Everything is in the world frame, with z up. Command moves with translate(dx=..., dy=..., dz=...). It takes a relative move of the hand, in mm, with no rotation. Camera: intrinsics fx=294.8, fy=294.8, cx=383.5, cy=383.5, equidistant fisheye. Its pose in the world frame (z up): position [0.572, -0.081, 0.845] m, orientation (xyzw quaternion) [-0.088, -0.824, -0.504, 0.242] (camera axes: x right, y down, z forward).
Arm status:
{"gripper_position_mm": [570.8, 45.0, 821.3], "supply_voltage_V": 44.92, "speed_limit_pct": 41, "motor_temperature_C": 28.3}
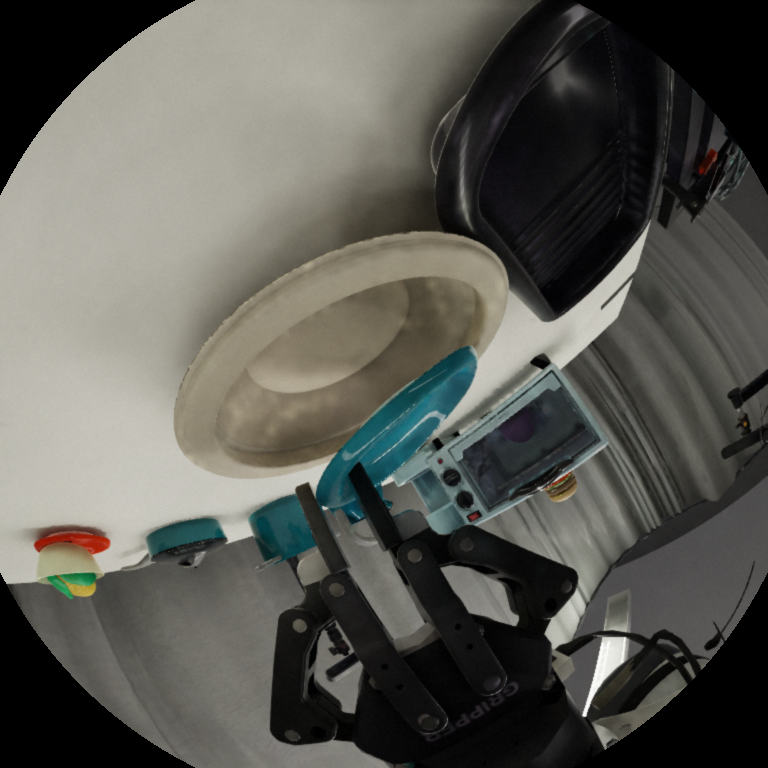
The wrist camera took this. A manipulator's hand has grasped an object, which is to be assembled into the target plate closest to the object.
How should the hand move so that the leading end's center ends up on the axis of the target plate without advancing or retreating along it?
translate(dx=6.2, dy=-11.1, dz=0.0)
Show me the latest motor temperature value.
28.3 C
